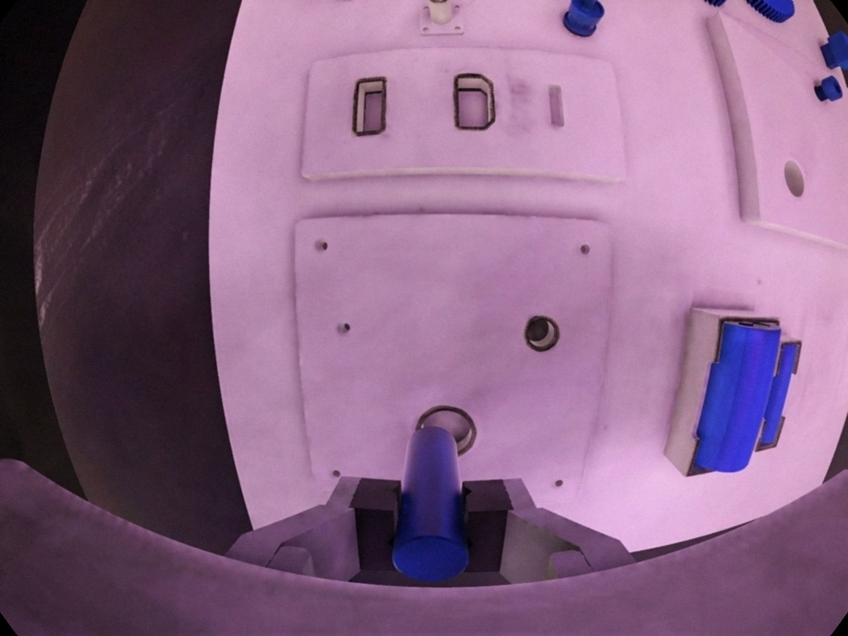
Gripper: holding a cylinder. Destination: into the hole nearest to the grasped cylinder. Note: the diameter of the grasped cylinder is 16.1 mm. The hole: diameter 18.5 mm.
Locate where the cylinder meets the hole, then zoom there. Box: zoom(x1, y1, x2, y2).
zoom(320, 350, 570, 600)
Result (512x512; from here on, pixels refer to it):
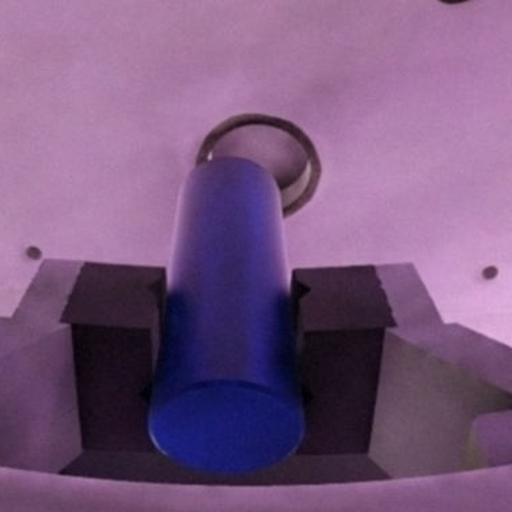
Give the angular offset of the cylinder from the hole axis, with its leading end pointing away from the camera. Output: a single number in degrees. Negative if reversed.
-1
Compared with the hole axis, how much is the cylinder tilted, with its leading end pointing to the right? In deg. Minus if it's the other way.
-4
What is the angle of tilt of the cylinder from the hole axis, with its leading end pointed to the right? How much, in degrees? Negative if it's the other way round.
-4
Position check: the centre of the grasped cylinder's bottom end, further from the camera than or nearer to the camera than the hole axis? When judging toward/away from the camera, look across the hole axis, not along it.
Nearer
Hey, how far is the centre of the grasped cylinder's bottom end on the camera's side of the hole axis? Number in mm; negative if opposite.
2.3
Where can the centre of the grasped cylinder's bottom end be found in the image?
(229, 198)
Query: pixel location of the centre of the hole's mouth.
(258, 171)
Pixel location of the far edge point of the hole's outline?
(251, 215)
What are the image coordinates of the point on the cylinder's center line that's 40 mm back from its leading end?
(226, 374)
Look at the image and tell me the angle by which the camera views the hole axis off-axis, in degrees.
28 degrees
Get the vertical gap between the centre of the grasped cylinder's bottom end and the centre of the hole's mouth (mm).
15.0 mm
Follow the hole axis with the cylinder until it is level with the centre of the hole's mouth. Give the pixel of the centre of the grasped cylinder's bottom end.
(236, 157)
